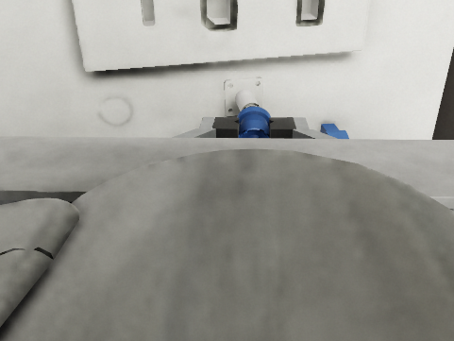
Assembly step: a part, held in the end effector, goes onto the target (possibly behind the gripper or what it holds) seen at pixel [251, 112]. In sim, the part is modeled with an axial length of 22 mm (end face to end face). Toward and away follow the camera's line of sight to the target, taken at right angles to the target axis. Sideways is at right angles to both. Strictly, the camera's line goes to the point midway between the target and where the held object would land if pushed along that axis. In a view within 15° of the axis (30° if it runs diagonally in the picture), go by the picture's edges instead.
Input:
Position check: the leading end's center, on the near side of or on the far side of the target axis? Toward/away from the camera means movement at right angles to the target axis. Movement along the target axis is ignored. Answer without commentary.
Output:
far side
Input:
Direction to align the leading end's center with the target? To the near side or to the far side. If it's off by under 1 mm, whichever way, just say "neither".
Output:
near side
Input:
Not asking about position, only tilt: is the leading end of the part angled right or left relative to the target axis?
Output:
right
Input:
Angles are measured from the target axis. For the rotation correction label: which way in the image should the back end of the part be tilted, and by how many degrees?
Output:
Right, 15°
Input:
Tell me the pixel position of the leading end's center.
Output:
(254, 120)
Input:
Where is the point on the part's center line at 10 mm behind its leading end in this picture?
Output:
(254, 134)
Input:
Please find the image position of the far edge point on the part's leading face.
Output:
(260, 132)
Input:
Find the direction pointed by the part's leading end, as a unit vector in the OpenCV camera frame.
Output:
[0.04, -0.61, 0.79]
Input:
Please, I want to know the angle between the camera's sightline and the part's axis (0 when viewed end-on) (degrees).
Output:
36°
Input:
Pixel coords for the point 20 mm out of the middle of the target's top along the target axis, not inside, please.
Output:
(263, 135)
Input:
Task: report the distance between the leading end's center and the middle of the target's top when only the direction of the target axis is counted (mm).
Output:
2.5 mm
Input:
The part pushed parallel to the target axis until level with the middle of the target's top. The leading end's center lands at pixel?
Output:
(252, 117)
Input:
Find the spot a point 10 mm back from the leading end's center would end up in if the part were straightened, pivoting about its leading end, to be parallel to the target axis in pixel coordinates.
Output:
(259, 131)
